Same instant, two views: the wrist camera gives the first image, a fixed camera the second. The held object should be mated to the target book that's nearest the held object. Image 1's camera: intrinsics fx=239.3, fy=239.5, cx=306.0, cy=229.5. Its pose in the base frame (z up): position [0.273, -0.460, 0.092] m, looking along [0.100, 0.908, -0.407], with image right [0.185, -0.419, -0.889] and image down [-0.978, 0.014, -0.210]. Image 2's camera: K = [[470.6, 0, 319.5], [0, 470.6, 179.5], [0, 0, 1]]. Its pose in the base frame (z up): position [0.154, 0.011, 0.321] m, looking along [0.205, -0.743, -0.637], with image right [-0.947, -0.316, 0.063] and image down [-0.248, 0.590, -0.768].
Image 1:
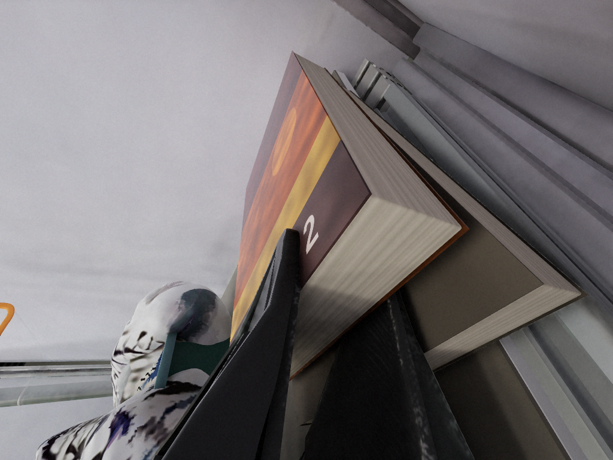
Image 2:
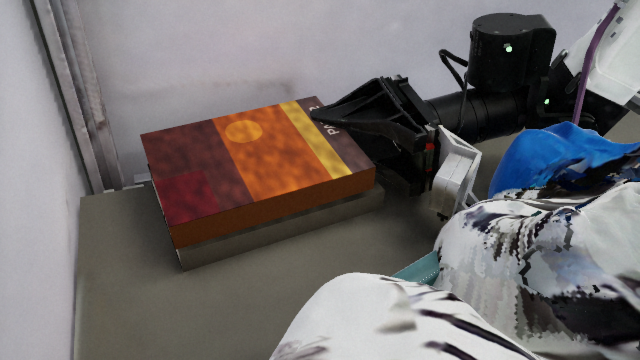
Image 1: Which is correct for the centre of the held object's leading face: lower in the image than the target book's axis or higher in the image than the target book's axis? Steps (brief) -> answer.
Leading end at (305, 201), target book at (315, 213)
Gap along the axis ≈ 7.0 mm
Pushed straight on, it lands at (314, 204)
Its miss has a component of 8.3 px toward the top of the picture
Scale that way ≈ 1.49 px/mm
Offset = 8.3 / 1.49 = 5.6 mm
Final answer: higher
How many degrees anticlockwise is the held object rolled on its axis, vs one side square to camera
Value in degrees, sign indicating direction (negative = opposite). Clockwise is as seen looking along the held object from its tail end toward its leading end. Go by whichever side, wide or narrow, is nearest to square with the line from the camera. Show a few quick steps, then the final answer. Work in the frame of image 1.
Across its leading end, its midline runs from (273, 261) to (357, 103)
Square to the camera, that would run from (278, 291) to (333, 103)
So it's rolled about 33° clockwise
Final answer: -33
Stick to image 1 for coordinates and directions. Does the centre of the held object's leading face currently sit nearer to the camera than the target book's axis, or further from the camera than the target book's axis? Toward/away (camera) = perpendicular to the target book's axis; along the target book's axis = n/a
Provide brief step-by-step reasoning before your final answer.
Image 1: leading end at (305, 201), target book at (315, 213)
Image 2: leading end at (257, 172), target book at (265, 177)
Let g be the gap along the axis, d the offset away from image 1's camera, and s the offset downward in image 1
s ≈ -5.6 mm
In image 1 it looks 8.5 mm out along the axis: 0.91 g + 0.42 d + 0.01 s = 8.5
In image 2 it looks 4.8 mm out along the axis: 0.77 g - 0.51 d - 0.38 s = 4.8
Solving: g = 7.0 mm, d = 5.3 mm
Final answer: further
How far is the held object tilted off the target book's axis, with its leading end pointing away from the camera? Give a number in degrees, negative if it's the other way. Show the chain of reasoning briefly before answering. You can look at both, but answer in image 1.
If it were straight, the held object would be seen about 68° from end-on
It's seen about 71° from end-on
Its tail end leans 71 - 68 = 3° further from the camera, so its leading end points nearer to the camera
Final answer: -3
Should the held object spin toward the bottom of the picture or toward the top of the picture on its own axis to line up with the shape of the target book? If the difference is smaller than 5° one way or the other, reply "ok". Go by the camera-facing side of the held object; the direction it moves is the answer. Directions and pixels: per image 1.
ok
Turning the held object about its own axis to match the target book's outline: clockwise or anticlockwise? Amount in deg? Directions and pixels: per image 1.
anticlockwise, 1°
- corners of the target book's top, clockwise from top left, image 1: (326, 76), (545, 283), (297, 428), (271, 199)
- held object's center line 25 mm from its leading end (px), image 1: (269, 190)
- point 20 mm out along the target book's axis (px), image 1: (287, 205)
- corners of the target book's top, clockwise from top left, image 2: (146, 163), (325, 123), (386, 190), (179, 254)
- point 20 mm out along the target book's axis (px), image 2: (264, 161)
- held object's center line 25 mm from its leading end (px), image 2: (255, 152)
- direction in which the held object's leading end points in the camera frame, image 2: [-0.04, 0.75, 0.66]
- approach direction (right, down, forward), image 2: [-0.06, 0.77, 0.64]
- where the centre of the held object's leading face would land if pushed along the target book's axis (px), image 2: (257, 177)
